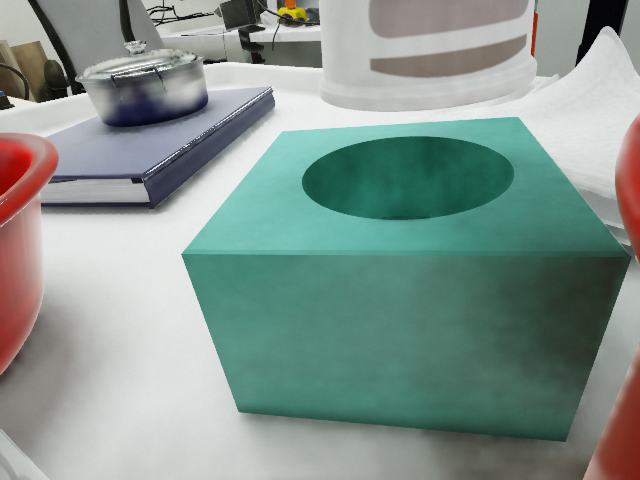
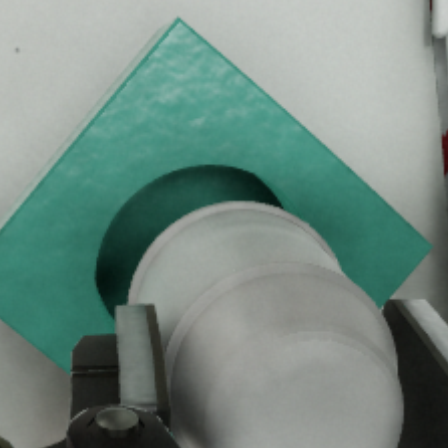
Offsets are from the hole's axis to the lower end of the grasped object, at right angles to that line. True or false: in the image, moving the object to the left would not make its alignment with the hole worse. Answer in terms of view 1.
True
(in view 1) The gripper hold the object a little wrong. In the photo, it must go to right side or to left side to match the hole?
Left side
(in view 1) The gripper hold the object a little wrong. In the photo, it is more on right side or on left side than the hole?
Right side
